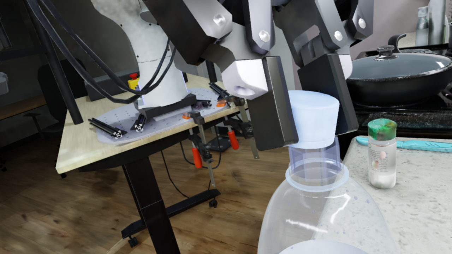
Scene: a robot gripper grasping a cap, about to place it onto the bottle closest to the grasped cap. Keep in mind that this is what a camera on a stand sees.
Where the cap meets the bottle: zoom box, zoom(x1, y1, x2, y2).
zoom(220, 60, 360, 200)
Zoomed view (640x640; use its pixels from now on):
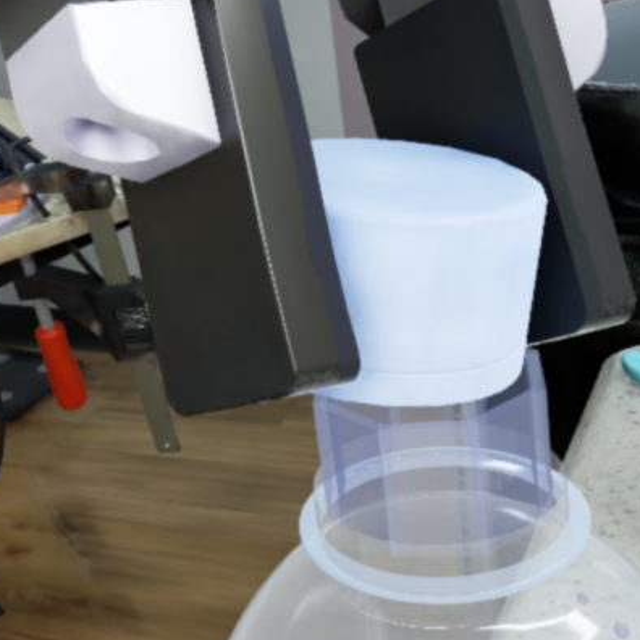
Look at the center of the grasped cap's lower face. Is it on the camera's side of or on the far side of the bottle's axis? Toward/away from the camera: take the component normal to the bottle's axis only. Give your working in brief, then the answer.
Bottom at (368, 345), bottle at (425, 376)
Gap along the axis ≈ 5.7 mm
Pushed straight on, it lands at (374, 393)
Its miss has a component of 12.5 px towards the camera
Scale that way ≈ 4.21 px/mm
Offset = 12.5 / 4.21 = 3.0 mm
Answer: Camera's side
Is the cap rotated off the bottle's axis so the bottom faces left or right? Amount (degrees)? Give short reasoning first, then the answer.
Bottom at (368, 345)
10 mm back along its center line: (379, 253)
If it were straight, that would be at (357, 255)
The difference has a component of 21.7 px right
At about 10.27 px/mm, that's 21.7 / 10.27 = 2.1 mm
Its tail end leans asin(2.1 / 10) = 12° that way, so its bottom points left
Answer: 12 degrees left
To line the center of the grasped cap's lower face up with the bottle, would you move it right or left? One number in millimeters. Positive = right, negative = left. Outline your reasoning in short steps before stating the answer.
Bottom at (368, 345), bottle at (425, 376)
Gap along the axis ≈ 5.7 mm
Pushed straight on, it lands at (374, 393)
Its miss has a component of 53.4 px left
Scale that way ≈ 9.84 px/mm
Offset = 53.4 / 9.84 = 5.4 mm
Answer: 5.4
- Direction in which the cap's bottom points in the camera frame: [-0.02, 0.93, 0.36]
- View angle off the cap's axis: 68 degrees
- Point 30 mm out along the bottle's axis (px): (398, 102)
